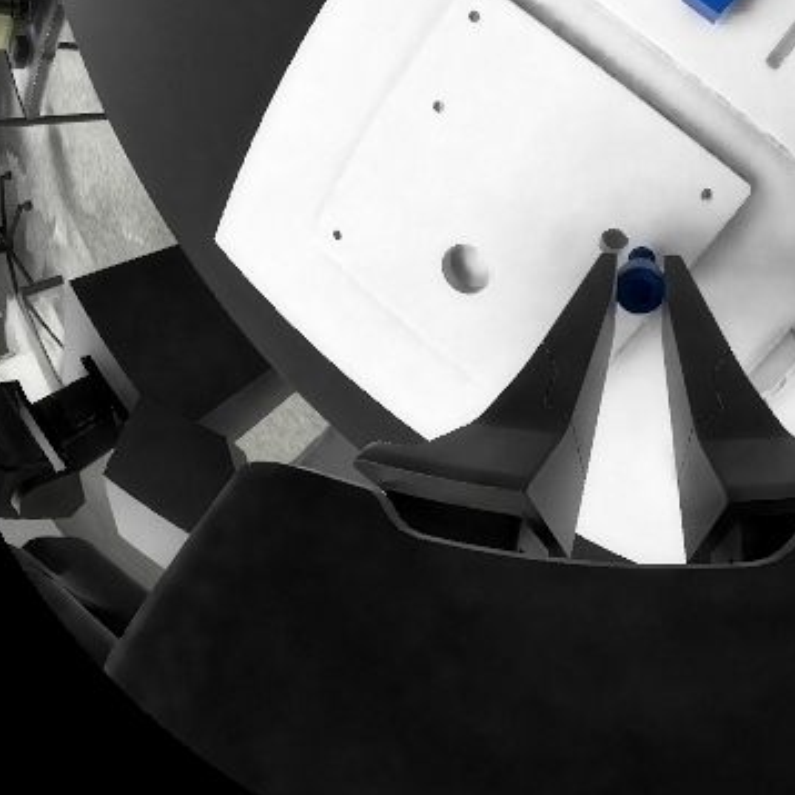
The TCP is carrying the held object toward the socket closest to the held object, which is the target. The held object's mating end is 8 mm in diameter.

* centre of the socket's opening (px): (613, 243)
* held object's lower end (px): (641, 259)
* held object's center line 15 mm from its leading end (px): (640, 274)
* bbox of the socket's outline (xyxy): [599, 229, 628, 257]
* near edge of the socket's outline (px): (616, 229)
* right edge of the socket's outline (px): (628, 246)
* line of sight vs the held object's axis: 17°
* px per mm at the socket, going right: 3.3
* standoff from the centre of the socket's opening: 4.4 mm
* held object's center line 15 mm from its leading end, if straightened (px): (640, 275)
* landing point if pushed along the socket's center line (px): (642, 254)

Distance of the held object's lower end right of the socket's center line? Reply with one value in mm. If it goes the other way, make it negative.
+9.1

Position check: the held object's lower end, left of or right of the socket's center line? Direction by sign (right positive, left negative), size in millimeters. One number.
+9.1

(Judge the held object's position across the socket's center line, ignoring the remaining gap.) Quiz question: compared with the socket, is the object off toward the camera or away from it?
Away from it

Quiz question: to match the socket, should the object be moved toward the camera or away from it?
Toward it
